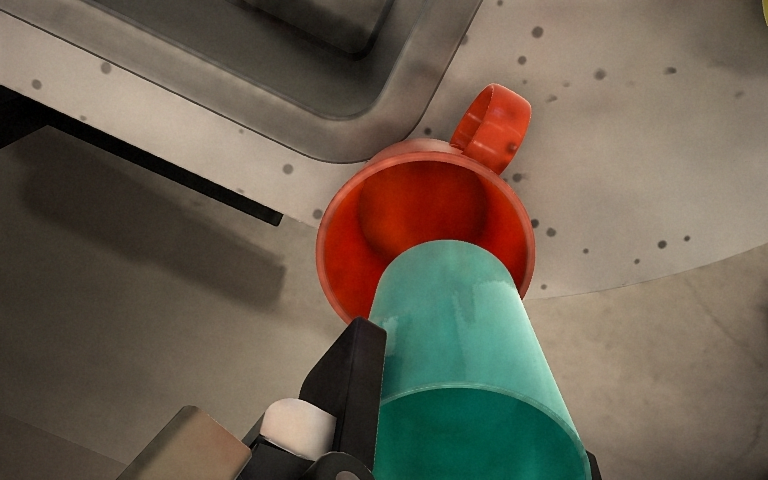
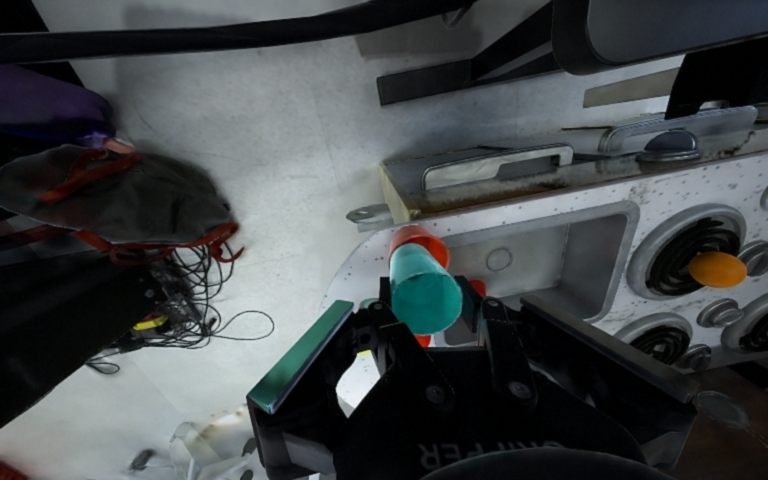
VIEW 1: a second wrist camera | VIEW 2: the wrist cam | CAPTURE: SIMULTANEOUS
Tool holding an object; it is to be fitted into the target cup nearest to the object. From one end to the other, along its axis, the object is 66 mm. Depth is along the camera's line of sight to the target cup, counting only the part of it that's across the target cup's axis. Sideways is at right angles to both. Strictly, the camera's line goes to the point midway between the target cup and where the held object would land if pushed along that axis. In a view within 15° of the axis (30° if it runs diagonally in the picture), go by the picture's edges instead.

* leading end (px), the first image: [445, 300]
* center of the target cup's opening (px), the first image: [424, 259]
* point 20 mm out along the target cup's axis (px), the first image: [426, 292]
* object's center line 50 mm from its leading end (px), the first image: [452, 431]
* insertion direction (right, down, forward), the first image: [0.03, -0.37, 0.93]
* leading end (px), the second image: [410, 261]
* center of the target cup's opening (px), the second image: [419, 262]
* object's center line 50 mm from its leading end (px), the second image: [421, 291]
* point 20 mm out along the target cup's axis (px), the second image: [424, 274]
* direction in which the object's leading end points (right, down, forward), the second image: [-0.05, -0.33, 0.94]
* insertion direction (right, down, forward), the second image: [-0.09, -0.41, 0.91]
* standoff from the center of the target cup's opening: 5.1 mm
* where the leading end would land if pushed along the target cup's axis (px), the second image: [409, 259]
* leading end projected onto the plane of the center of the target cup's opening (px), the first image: [444, 291]
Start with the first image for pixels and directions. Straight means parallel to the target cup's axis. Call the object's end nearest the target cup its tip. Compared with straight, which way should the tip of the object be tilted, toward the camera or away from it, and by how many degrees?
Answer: Away from the camera, 5°
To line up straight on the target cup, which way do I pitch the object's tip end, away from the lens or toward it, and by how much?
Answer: Away from the lens, 5°
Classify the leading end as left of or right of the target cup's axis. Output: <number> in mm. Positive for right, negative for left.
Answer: 4.5
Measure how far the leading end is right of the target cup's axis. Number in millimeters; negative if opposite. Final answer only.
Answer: 4.5
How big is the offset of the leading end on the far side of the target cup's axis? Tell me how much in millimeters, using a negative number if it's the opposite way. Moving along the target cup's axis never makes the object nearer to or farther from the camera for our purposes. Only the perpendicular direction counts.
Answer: 10.0
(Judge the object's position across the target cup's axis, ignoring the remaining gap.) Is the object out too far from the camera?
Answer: Yes
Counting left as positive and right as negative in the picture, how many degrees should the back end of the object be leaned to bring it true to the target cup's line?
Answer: -2°
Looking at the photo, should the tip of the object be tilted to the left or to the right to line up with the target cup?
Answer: To the left.
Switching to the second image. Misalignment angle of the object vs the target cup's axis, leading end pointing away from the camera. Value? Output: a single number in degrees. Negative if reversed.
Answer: 5
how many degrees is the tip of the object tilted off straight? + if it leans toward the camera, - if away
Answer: -5°
